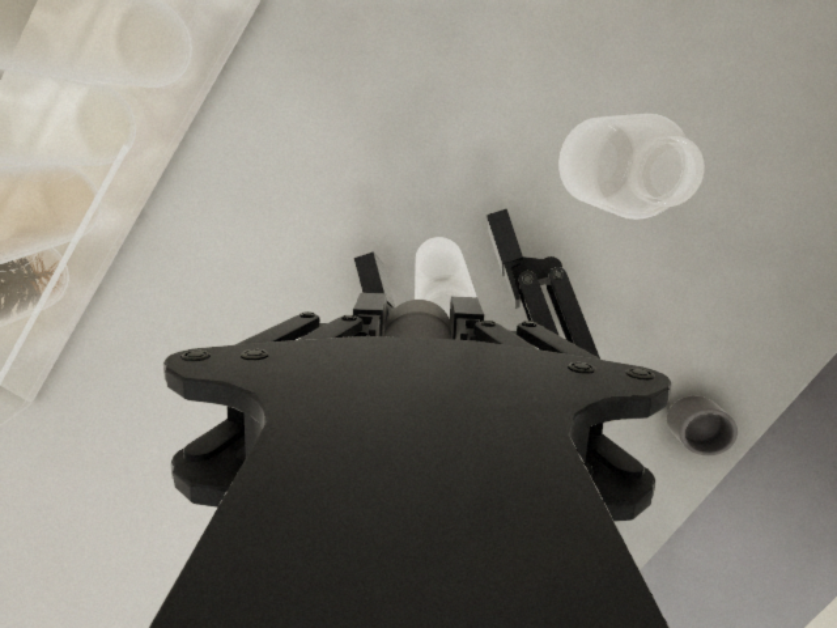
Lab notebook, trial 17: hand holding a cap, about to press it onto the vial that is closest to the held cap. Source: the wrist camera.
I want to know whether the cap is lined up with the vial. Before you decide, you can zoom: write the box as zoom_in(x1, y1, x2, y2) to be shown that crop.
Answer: zoom_in(340, 240, 530, 430)
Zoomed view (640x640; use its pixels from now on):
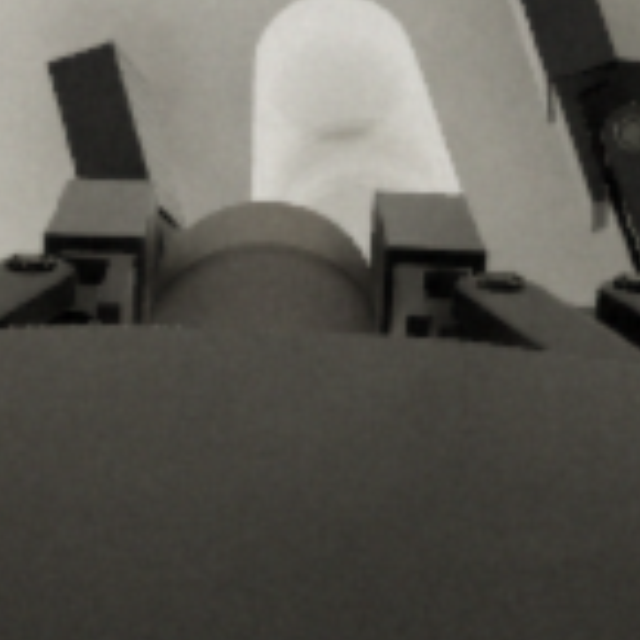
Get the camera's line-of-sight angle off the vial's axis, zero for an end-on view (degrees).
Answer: 18°
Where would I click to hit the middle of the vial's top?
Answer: (364, 261)
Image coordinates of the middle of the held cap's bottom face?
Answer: (263, 303)
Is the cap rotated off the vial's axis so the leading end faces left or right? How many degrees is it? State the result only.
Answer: 0°
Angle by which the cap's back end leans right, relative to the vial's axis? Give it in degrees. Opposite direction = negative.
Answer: 0
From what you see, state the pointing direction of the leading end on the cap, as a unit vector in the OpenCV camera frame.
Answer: [0.00, -0.36, 0.93]
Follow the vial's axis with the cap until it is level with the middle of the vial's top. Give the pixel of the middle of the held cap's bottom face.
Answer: (263, 294)
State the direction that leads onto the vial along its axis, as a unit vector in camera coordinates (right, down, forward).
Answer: [0.00, -0.30, 0.95]
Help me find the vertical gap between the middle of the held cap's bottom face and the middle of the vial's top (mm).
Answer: 2.6 mm
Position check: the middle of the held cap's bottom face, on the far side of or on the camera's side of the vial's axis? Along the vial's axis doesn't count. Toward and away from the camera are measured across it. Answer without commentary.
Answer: far side
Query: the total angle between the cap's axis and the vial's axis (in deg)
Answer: 3°
